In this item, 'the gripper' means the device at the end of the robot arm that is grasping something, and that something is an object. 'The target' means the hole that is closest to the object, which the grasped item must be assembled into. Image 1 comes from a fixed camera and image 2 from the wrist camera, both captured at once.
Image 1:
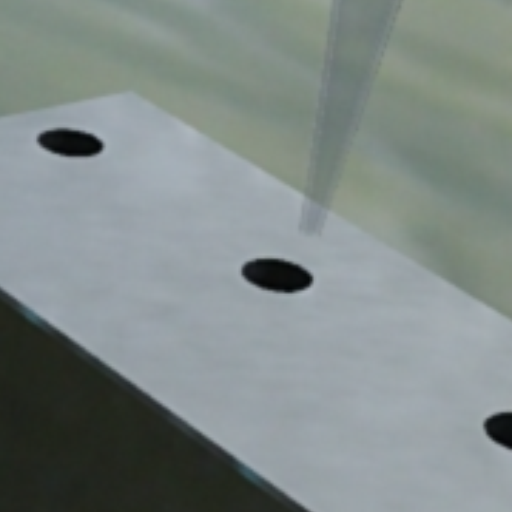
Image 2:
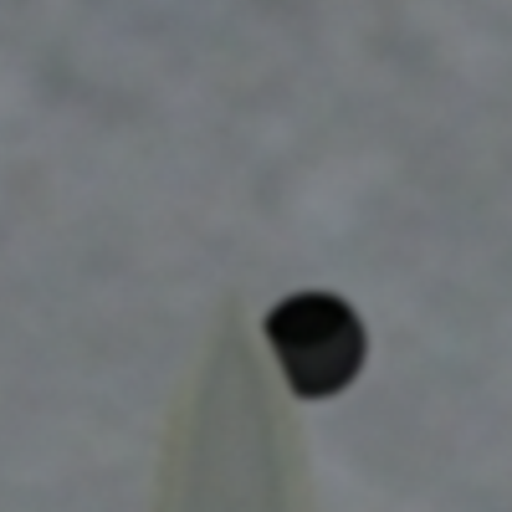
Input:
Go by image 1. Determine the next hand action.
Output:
Tilt the object's rear end 4° left and 4° closer to the camera, pivoting on its leading end. Shift the object 2.4 mm left and 6.2 mm farther from the camera. Then guide it straight in.

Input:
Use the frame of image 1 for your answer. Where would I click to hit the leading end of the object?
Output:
(309, 234)

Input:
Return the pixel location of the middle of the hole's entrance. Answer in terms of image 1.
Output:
(277, 275)

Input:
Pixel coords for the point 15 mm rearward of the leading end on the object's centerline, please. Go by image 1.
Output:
(345, 85)

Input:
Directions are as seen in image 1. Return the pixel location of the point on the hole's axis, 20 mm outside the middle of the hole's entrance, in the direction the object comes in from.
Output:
(309, 87)

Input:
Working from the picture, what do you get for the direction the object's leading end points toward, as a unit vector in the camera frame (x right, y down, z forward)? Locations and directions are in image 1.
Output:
[-0.22, 0.87, 0.43]

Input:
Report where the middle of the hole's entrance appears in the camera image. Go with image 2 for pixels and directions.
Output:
(312, 345)

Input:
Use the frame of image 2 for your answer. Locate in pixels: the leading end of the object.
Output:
(233, 301)

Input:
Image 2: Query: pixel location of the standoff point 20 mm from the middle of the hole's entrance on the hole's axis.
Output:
(322, 389)

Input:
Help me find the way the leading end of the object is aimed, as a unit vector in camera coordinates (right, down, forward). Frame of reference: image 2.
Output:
[0.02, -0.21, 0.98]

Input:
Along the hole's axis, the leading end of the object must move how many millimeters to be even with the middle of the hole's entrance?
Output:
7.9 mm

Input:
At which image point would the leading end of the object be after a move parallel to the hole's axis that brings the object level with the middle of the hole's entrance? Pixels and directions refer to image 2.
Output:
(232, 286)

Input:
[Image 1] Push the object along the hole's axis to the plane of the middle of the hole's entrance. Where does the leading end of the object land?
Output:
(296, 307)

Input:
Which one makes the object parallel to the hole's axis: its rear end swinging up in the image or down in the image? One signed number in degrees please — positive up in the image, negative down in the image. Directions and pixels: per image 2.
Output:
5

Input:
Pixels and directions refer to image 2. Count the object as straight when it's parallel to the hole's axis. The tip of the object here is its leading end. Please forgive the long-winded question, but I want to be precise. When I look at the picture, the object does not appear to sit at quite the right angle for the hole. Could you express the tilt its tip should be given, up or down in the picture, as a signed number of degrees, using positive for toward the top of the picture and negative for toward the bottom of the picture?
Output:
-5°
